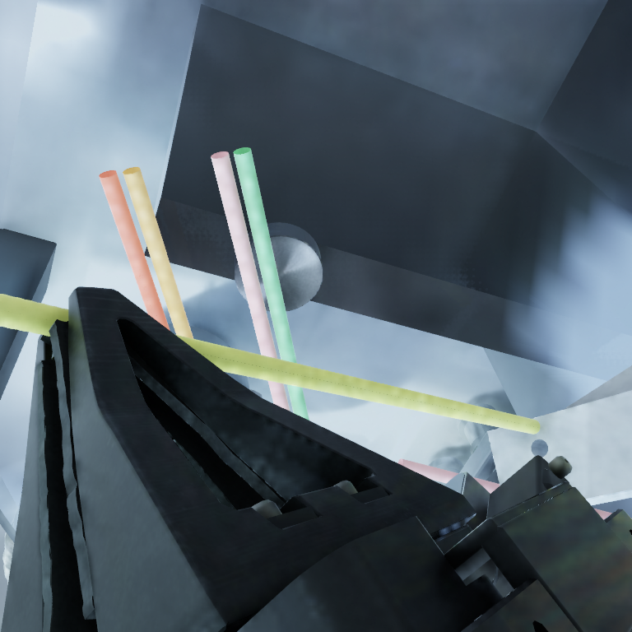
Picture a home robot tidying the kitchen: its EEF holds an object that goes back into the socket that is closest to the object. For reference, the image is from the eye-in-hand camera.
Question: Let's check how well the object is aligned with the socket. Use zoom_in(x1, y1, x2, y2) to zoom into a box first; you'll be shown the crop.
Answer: zoom_in(480, 390, 590, 500)
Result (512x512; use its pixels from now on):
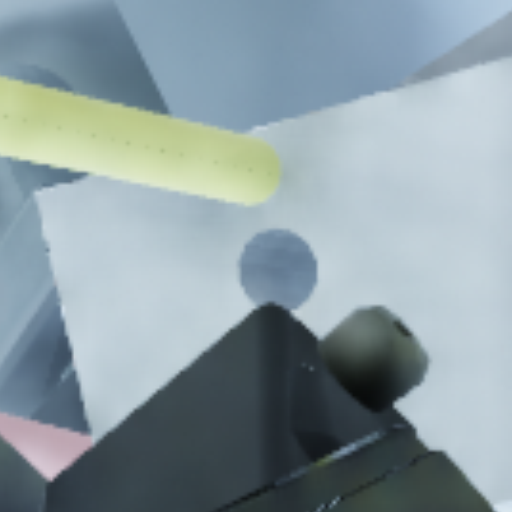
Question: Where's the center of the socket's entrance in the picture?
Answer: (277, 270)
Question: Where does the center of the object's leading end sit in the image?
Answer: (248, 170)
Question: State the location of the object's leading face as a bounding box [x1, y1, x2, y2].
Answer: [216, 135, 280, 204]
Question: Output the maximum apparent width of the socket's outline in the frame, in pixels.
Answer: 85 px
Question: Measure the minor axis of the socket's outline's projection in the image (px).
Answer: 78 px
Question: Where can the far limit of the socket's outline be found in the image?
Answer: (238, 264)
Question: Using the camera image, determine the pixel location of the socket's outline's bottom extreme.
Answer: (272, 313)
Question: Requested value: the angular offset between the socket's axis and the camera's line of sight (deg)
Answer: 25 deg
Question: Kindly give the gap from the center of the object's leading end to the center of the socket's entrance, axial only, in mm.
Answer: 4.4 mm
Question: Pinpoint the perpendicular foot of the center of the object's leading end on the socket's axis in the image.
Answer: (255, 267)
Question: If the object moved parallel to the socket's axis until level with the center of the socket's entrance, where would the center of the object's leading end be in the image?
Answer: (270, 174)
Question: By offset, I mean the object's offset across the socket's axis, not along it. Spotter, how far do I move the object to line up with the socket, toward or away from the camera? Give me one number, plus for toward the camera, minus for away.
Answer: +1.6 mm
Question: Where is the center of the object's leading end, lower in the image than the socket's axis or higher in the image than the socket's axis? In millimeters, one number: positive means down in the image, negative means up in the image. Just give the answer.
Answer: -8.1
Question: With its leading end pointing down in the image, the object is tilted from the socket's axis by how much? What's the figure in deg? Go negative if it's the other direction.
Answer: +1
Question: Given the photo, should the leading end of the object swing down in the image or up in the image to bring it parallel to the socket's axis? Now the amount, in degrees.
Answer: up, 1 deg
